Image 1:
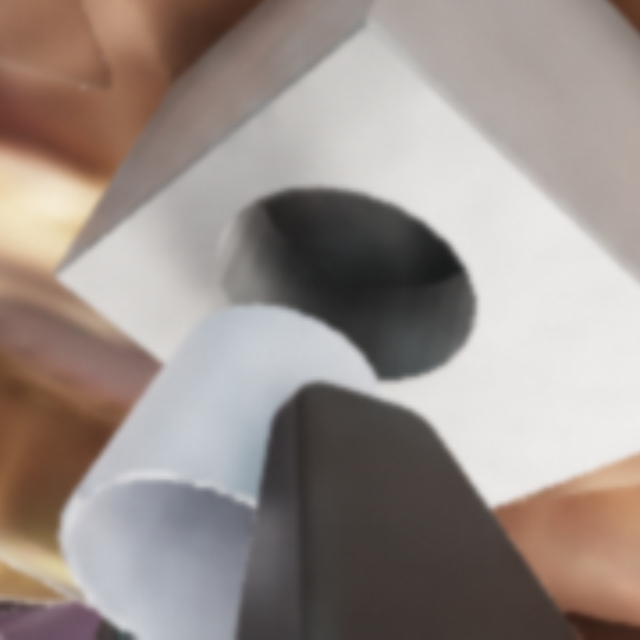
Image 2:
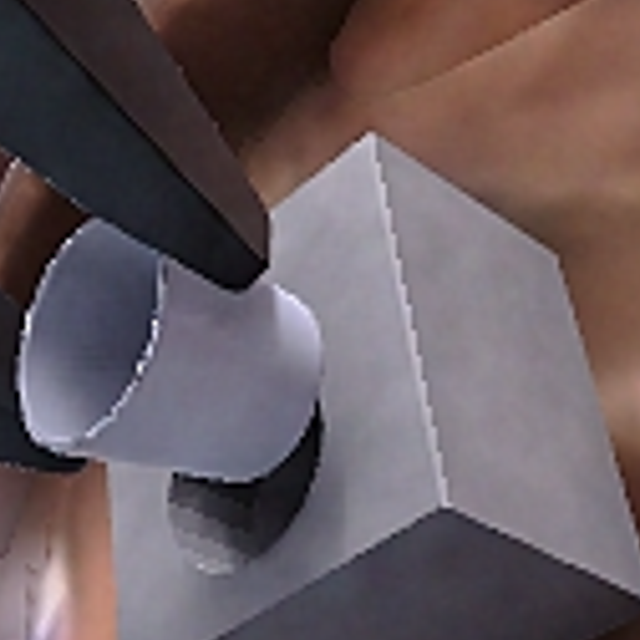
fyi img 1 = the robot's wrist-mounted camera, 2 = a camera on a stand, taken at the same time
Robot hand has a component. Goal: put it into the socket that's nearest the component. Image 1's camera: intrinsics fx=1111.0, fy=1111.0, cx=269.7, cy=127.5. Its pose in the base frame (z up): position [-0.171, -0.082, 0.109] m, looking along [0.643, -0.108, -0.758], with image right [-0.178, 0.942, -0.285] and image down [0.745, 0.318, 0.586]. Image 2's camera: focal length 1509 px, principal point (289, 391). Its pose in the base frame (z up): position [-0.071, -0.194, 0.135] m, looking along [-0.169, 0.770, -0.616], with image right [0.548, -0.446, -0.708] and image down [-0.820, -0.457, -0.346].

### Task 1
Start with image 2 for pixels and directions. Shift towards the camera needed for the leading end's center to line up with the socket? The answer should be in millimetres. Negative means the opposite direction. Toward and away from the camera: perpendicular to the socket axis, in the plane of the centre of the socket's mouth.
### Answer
-4
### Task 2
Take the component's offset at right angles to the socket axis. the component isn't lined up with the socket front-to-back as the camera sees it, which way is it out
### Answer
forward, toward the camera
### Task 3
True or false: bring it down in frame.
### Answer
True
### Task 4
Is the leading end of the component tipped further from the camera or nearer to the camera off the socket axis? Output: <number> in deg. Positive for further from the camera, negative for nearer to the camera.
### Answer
0
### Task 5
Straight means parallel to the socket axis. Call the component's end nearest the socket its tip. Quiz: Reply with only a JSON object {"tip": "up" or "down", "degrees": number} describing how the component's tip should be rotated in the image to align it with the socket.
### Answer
{"tip": "down", "degrees": 5}
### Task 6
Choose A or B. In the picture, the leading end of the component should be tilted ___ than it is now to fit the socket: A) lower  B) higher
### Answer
A
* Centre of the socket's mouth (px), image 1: (343, 290)
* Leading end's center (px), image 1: (279, 386)
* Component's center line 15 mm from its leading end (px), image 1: (222, 531)
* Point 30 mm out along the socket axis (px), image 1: (229, 628)
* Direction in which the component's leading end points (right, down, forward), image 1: [0.29, -0.51, 0.81]
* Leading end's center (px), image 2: (259, 388)
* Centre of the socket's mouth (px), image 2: (242, 463)
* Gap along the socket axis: 5 mm
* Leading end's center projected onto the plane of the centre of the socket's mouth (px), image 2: (299, 407)
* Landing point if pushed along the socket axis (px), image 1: (296, 341)
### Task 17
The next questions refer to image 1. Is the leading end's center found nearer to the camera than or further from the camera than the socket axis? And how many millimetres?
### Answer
Further, 8 mm
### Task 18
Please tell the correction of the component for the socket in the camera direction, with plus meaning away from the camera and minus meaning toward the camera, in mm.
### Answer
-8 mm
